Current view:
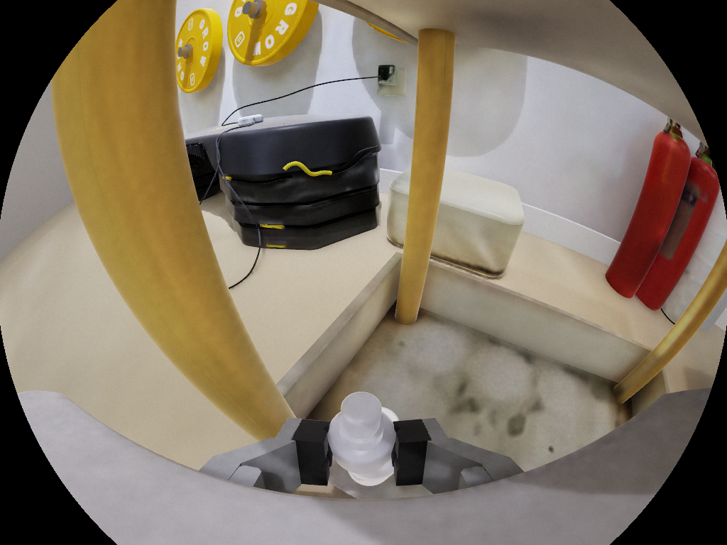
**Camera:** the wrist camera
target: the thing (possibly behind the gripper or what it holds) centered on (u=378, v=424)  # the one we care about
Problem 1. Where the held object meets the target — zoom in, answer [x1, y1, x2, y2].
[290, 360, 430, 500]
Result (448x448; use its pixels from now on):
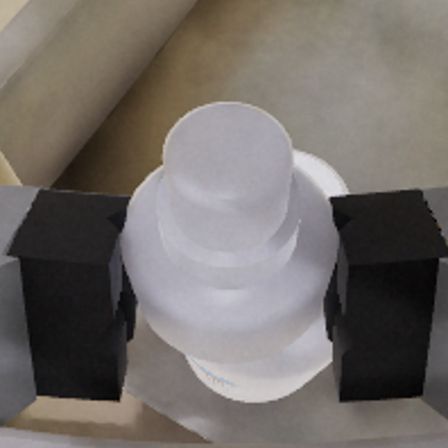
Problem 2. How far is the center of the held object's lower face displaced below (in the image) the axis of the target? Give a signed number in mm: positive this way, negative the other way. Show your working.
Lower end at (230, 276), target at (283, 206)
Gap along the axis ≈ 2.7 mm
Pushed straight on, it lands at (230, 281)
Its miss has a component of 74.2 px toward the bottom of the picture
Scale that way ≈ 7.61 px/mm
Offset = 74.2 / 7.61 = 9.8 mm
Final answer: 9.8
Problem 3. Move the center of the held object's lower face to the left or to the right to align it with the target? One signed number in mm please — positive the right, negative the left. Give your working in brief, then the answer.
Lower end at (230, 276), target at (283, 206)
Gap along the axis ≈ 2.7 mm
Pushed straight on, it lands at (230, 281)
Its miss has a component of 54.5 px to the left
Scale that way ≈ 8.42 px/mm
Offset = 54.5 / 8.42 = 6.5 mm
Final answer: 6.5
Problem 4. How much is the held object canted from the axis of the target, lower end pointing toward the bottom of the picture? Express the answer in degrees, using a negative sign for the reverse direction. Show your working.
Lower end at (230, 276)
30 mm back along its center line: (228, 170)
If it were straight, that would be at (230, 206)
The difference has a component of 36.2 px toward the top of the picture
At about 10.88 px/mm, that's 36.2 / 10.88 = 3.3 mm
Its back end leans asin(3.3 / 30) = 6° that way, so its lower end points toward the bottom of the picture
Final answer: 6
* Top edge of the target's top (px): (281, 146)
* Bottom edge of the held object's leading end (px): (229, 364)
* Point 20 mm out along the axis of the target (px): (294, 151)
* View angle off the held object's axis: 18°
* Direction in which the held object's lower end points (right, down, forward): [0.00, 0.84, 0.54]
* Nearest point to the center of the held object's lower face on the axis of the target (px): (285, 200)
